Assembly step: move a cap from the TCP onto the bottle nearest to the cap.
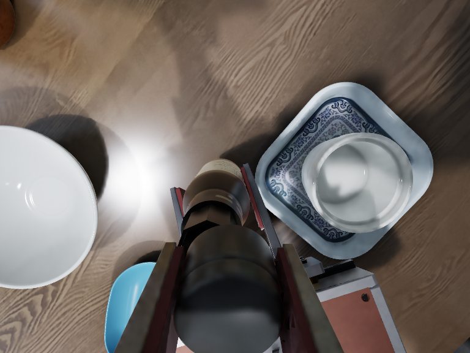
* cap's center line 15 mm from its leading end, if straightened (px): x=229, y=287
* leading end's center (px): x=229, y=264
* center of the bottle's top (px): x=207, y=251
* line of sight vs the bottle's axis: 24°
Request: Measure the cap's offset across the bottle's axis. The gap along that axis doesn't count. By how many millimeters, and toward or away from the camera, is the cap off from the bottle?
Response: 1 mm toward the camera.
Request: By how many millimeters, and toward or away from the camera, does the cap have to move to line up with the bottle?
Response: 1 mm away from the camera.
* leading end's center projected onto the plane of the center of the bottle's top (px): x=229, y=250
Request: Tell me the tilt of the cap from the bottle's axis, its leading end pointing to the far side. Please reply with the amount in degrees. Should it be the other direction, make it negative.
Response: -8
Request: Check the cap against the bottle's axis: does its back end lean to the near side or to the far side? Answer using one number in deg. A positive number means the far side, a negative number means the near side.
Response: 8
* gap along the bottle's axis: 12 mm
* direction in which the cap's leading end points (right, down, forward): [-0.02, -0.29, 0.96]
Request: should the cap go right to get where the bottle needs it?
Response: no
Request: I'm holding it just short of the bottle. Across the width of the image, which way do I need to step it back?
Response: To the left.
